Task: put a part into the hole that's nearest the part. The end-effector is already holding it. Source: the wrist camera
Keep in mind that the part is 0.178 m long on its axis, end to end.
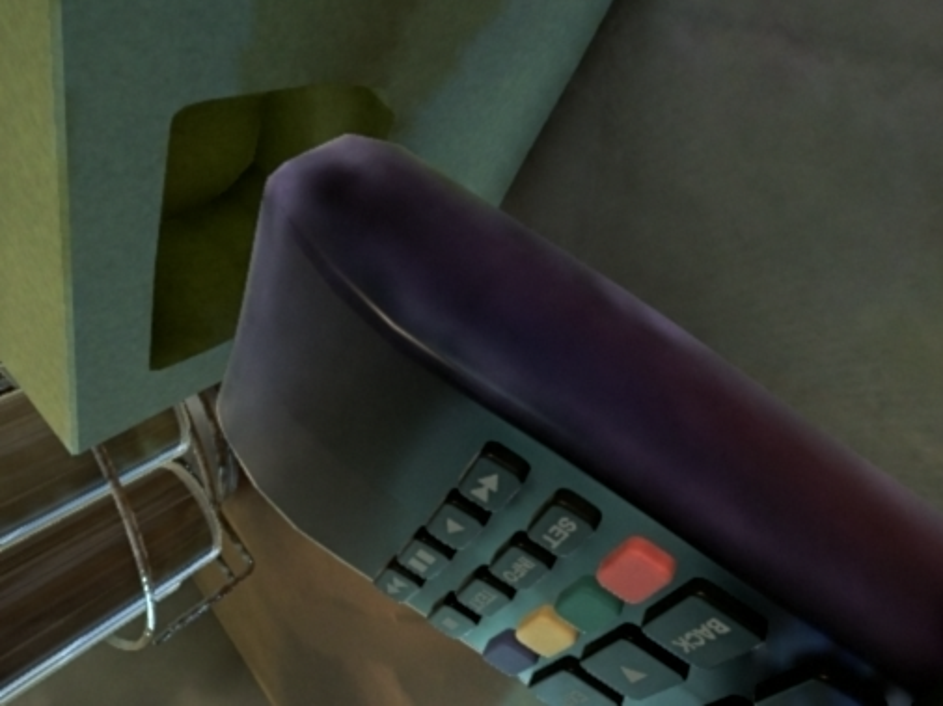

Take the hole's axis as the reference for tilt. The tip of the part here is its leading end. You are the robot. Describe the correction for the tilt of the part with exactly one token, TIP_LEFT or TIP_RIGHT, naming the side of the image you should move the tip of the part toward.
TIP_RIGHT

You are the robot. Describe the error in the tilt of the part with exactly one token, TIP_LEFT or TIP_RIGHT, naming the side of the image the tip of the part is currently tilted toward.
TIP_LEFT
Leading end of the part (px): (271, 272)
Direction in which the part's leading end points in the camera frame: [-0.82, -0.58, -0.04]

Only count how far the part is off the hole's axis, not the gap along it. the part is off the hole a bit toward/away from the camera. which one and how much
toward, 3.6 mm

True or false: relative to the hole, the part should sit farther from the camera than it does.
True

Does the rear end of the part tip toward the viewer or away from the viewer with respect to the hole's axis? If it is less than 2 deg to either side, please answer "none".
Away

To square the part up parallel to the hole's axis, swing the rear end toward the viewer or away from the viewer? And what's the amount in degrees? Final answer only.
9.5 deg toward

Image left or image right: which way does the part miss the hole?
Image left

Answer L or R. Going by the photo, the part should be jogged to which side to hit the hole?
R
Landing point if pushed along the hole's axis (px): (237, 233)
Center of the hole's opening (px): (274, 227)
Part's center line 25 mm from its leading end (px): (455, 398)
